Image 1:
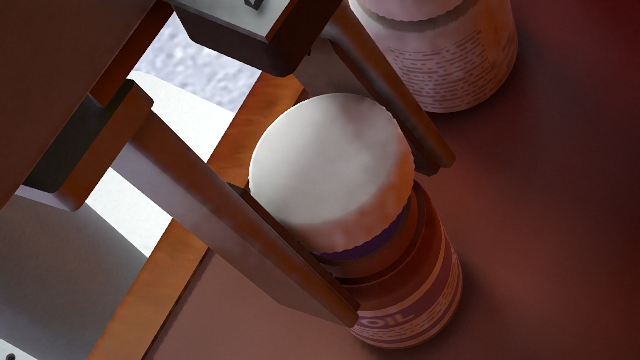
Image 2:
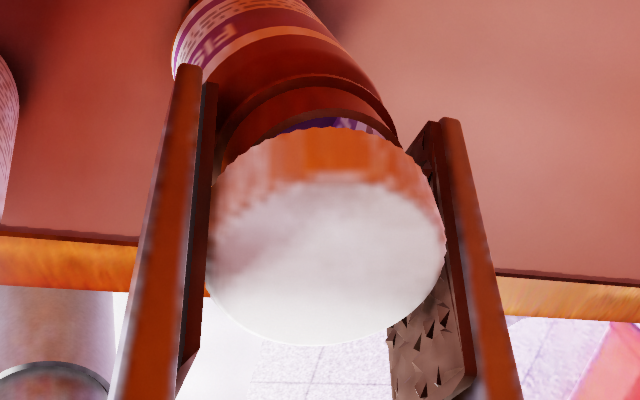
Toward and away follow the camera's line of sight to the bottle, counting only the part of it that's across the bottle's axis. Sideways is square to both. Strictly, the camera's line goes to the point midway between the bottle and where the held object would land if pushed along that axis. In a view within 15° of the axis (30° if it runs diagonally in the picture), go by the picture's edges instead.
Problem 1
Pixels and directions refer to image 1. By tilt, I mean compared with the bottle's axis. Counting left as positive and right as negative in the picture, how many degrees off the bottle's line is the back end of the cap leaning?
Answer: 6°
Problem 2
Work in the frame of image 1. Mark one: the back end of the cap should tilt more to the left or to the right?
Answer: right
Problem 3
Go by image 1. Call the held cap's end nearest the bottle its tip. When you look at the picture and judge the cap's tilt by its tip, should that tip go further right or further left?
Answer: The tip should go further left.
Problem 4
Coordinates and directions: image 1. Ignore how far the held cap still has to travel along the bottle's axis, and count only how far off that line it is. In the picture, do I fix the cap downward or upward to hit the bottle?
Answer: Fix it downward in the picture.
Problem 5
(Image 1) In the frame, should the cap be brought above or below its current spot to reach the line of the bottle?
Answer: Below
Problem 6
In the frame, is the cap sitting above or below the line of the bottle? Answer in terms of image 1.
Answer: Above
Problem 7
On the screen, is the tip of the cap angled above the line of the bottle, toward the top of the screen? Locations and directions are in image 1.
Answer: No
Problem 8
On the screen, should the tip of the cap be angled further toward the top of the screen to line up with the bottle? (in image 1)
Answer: Yes
